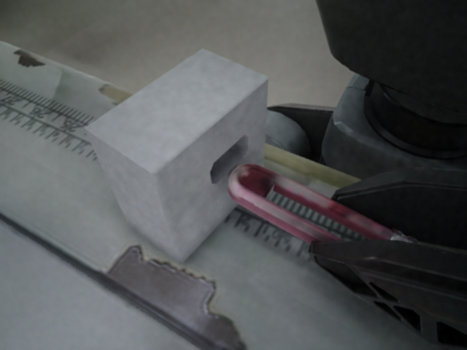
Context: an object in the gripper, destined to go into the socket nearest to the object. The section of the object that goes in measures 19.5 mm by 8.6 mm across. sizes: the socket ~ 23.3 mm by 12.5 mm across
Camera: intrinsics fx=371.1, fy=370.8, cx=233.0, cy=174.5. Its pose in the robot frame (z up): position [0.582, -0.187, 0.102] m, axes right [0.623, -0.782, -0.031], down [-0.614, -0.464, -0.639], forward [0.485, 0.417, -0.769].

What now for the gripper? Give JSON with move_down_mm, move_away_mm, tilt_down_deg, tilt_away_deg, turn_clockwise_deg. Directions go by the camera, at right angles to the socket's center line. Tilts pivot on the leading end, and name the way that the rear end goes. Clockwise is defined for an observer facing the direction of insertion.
{"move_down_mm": -4.8, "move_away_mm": -4.1, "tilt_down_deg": 3, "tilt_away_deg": -9, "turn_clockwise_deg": -5}
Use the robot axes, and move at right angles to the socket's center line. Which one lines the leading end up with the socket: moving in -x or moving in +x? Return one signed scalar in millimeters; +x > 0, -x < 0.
1.8
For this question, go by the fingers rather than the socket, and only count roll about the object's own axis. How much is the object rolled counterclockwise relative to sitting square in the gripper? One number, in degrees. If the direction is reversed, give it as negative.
-6
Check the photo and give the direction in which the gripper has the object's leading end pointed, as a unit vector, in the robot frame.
[-0.12, 0.99, 0.10]
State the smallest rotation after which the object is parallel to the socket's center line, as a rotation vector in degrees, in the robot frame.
[-6, 0, -7]
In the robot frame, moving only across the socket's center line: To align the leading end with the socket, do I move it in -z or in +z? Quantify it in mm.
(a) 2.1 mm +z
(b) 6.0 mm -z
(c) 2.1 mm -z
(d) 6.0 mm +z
d
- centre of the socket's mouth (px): (230, 159)
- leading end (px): (232, 174)
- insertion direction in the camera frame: [-0.78, -0.46, 0.42]
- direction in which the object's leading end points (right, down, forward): [-0.85, -0.44, 0.28]
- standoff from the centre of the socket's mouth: 2.3 mm
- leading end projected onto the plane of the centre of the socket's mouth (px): (227, 172)
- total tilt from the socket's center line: 9 degrees
